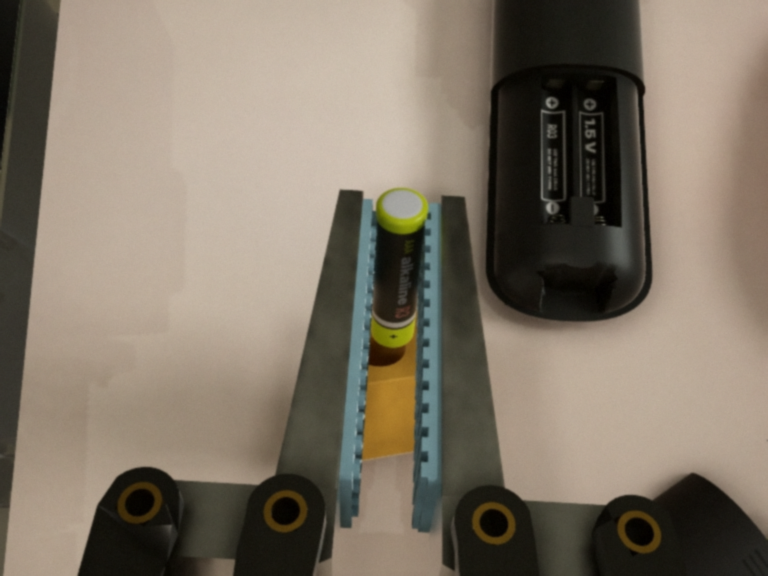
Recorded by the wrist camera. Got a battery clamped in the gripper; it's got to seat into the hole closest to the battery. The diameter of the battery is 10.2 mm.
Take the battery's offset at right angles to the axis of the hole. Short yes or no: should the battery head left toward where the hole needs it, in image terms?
Yes
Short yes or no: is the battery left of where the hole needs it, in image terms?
No
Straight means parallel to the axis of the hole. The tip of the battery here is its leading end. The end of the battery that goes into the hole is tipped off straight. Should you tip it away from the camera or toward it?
toward
